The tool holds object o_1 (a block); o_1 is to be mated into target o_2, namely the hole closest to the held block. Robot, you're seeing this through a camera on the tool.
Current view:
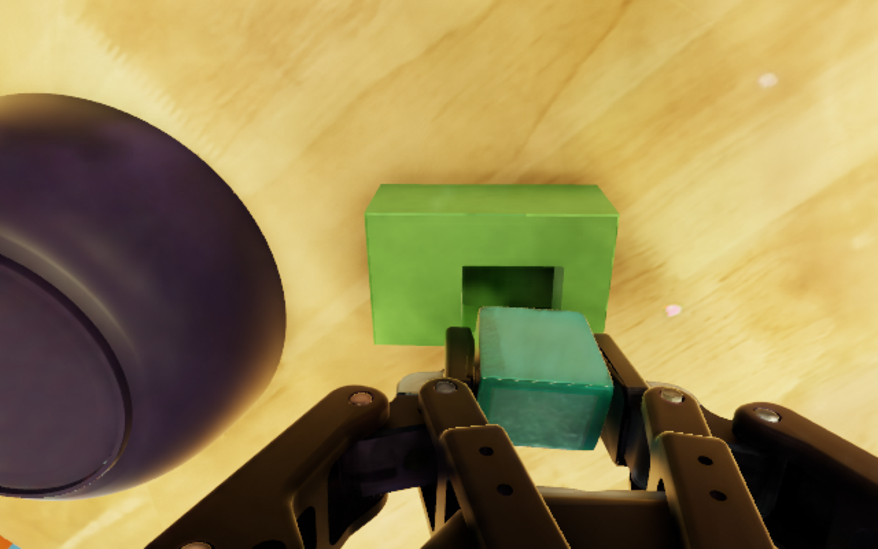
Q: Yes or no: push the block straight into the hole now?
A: No. Tilt the block's rear end 5.1° closer to the camera, pivoting on its leading end. Turn it 4.7° counterclockwise, as seen from its rear end. Shift the block 2.8 mm left and 2.1 mm closer to the camera. Then push it straight in.
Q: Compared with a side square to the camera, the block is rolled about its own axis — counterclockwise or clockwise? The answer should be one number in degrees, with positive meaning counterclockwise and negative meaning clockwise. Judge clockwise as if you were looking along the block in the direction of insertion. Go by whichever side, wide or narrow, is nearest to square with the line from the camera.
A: -16.2
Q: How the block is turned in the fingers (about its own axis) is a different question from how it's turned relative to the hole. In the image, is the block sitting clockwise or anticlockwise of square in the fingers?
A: clockwise
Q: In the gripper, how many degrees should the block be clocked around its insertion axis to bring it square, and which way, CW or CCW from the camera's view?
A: 1.6° CCW
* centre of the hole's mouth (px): (511, 300)
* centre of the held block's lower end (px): (526, 340)
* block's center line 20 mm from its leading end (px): (533, 383)
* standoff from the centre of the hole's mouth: 23.6 mm
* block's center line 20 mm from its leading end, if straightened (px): (532, 378)
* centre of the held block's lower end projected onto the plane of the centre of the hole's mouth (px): (520, 304)
